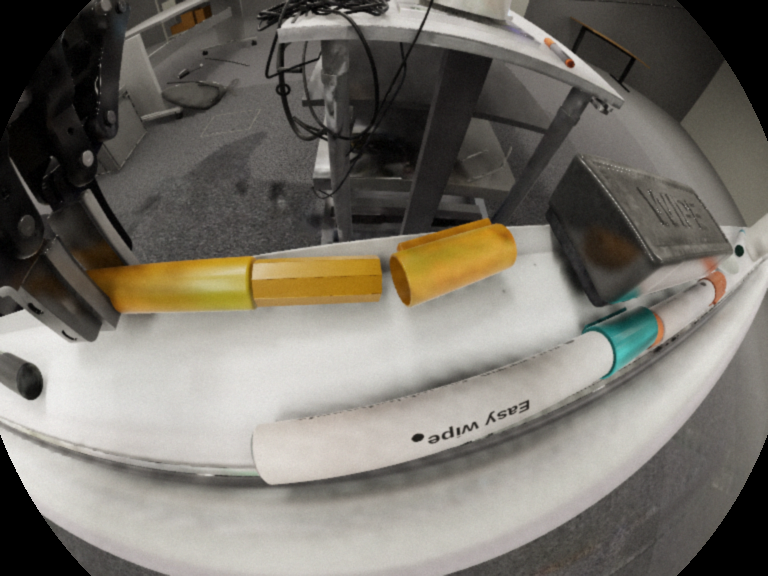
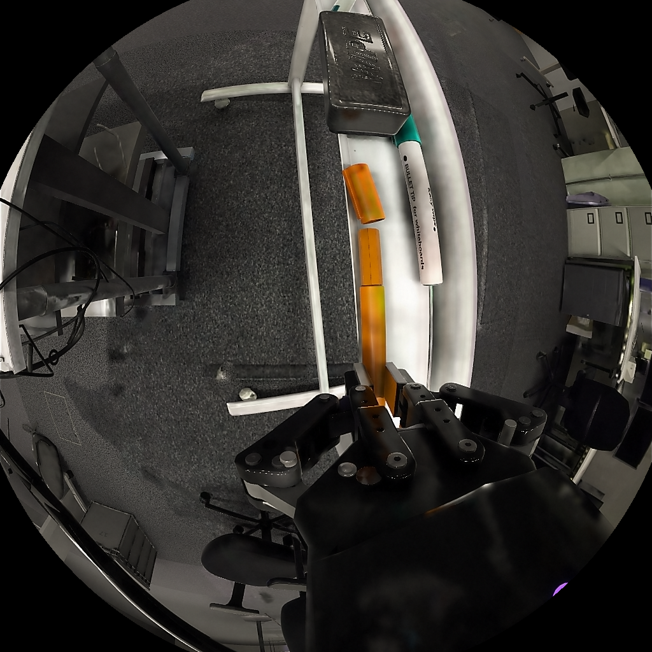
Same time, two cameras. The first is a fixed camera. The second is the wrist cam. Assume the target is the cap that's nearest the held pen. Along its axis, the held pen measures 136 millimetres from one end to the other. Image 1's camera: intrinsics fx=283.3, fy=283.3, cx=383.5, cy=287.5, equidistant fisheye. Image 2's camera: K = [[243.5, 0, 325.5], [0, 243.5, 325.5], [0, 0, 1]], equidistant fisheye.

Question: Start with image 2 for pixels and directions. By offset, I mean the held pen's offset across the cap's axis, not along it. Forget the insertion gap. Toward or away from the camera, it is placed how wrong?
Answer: Too far away from the camera
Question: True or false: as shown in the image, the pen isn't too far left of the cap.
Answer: False
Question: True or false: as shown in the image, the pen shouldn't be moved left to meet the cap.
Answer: True
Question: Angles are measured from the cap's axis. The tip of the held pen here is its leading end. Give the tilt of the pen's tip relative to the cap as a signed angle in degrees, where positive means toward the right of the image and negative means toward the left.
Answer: +10°
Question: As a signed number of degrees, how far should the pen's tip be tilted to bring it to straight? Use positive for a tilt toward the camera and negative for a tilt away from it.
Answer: +12°
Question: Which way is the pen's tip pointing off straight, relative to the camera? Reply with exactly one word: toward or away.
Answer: away
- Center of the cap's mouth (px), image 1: [399, 281]
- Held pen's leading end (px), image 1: [377, 278]
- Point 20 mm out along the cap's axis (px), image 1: [332, 303]
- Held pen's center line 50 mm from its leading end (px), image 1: [212, 285]
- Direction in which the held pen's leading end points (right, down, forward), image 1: [0.98, -0.04, 0.21]
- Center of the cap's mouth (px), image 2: [373, 221]
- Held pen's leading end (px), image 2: [368, 230]
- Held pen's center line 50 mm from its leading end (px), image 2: [372, 308]
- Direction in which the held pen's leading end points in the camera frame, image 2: [-0.05, -0.99, -0.12]
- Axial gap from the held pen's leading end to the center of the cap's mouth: 5.1 mm
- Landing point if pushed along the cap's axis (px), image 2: [366, 223]
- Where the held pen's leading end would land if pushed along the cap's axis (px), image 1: [393, 273]
